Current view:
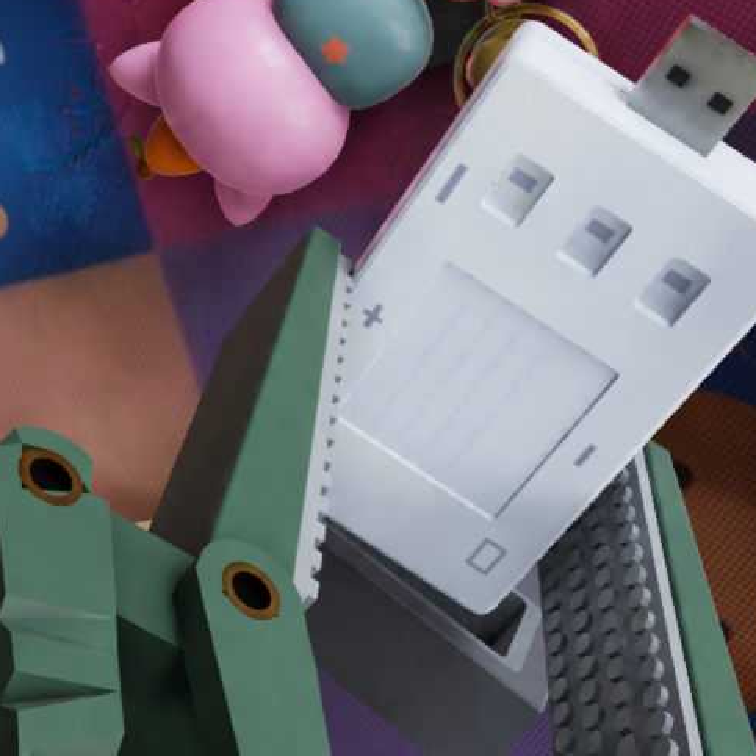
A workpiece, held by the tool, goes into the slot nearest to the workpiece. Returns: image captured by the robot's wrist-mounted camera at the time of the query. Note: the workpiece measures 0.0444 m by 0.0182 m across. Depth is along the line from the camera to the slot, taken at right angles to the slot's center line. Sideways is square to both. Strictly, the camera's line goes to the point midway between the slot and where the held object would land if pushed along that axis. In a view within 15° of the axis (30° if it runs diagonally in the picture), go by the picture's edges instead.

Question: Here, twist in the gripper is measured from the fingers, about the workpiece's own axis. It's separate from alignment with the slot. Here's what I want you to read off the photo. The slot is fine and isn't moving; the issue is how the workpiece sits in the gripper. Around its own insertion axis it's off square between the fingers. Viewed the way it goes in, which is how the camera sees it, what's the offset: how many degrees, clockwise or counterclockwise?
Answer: 11.0 degrees clockwise

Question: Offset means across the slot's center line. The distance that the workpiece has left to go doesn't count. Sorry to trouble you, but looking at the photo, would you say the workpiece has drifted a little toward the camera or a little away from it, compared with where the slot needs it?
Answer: toward

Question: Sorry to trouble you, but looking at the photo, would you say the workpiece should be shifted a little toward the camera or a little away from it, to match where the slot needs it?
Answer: away

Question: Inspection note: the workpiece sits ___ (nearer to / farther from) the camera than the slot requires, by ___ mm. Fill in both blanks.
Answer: Nearer to, 23.7 mm

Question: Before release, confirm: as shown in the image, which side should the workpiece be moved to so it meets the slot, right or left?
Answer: Right

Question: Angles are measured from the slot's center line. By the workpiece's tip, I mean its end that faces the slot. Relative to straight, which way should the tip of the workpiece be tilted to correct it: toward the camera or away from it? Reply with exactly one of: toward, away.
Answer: toward

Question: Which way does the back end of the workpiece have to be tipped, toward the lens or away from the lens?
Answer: Away from the lens

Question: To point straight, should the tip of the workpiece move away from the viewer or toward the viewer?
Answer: toward

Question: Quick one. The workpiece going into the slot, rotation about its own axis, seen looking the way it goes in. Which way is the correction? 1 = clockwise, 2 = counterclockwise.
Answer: 1

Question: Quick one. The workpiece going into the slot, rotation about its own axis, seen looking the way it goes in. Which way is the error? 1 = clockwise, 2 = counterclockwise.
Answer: 2
